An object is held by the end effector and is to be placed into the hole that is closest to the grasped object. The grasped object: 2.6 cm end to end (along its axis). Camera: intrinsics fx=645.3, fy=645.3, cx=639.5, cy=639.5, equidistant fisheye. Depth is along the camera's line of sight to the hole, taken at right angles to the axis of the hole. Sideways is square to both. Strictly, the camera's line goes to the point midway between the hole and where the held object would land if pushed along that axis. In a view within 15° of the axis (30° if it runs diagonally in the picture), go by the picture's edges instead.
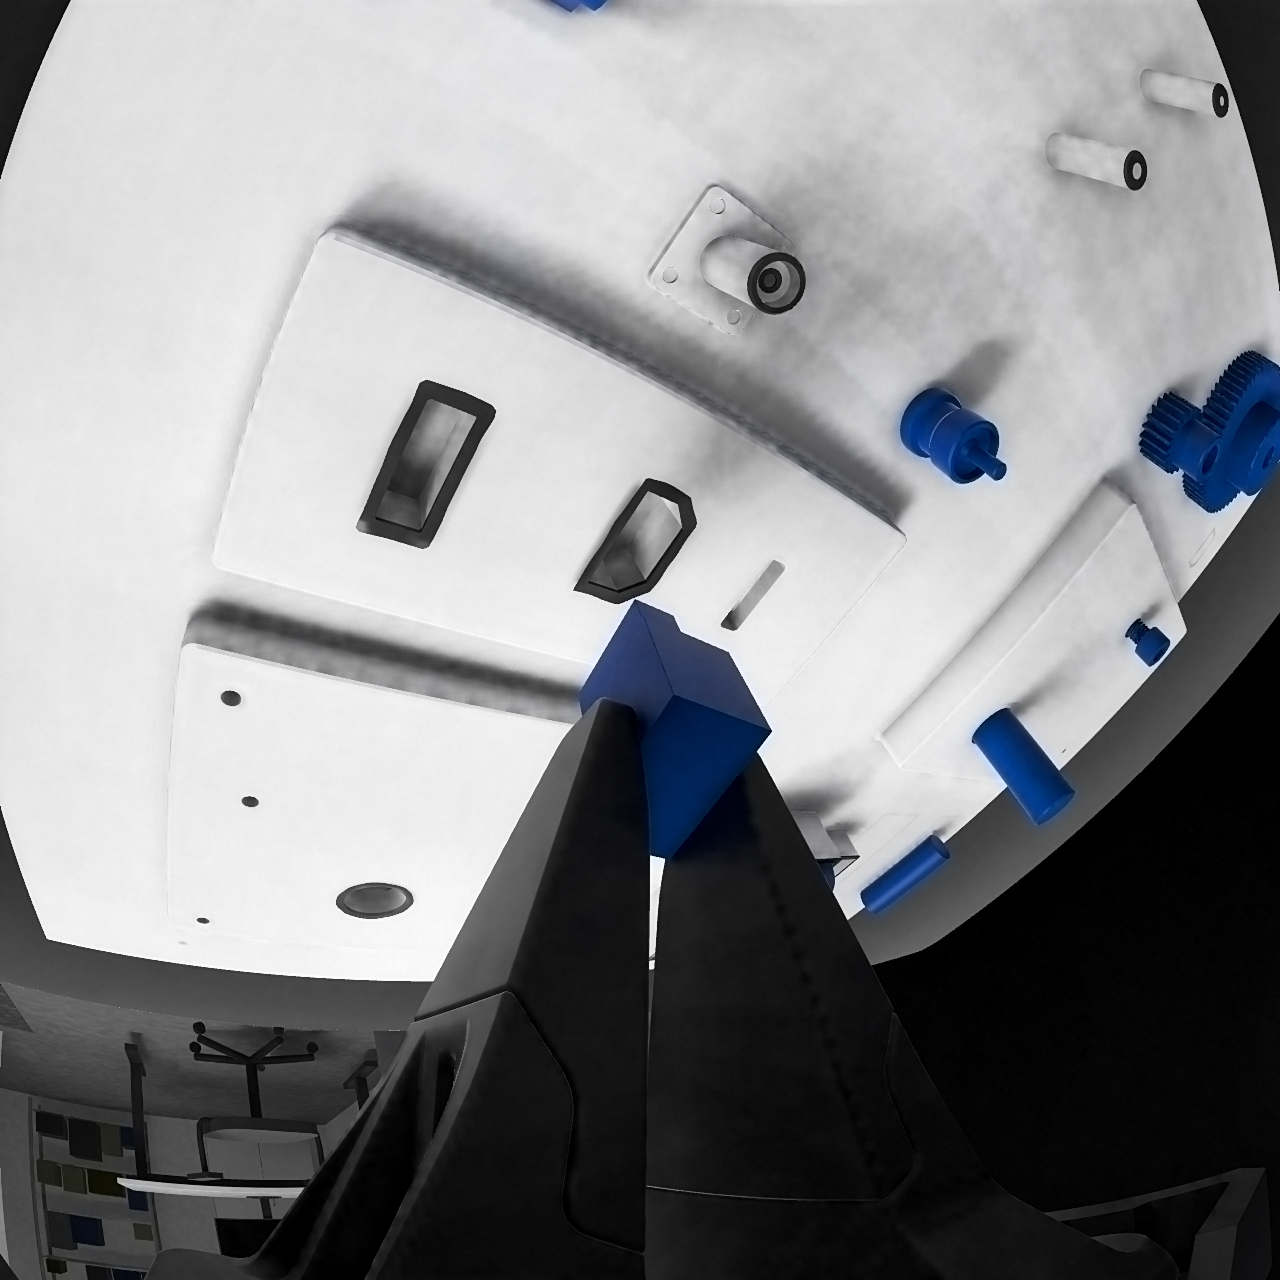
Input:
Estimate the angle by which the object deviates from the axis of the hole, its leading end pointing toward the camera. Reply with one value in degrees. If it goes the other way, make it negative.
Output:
-14

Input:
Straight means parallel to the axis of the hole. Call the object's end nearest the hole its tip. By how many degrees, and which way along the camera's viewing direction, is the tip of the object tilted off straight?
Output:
14° away from the camera

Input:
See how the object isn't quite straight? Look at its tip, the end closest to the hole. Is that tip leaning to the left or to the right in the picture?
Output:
Right

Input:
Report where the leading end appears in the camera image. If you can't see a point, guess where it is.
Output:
[631, 658]

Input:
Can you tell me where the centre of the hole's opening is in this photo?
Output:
[641, 547]

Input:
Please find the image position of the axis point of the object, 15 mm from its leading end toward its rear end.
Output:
[652, 725]

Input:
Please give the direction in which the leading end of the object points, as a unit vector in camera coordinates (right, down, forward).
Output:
[-0.18, -0.50, 0.85]

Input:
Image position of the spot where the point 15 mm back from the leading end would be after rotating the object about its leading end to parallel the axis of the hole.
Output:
[669, 740]

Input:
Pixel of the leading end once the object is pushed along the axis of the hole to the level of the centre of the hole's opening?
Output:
[590, 570]

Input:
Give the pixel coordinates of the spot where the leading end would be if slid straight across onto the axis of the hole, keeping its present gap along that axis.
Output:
[690, 631]
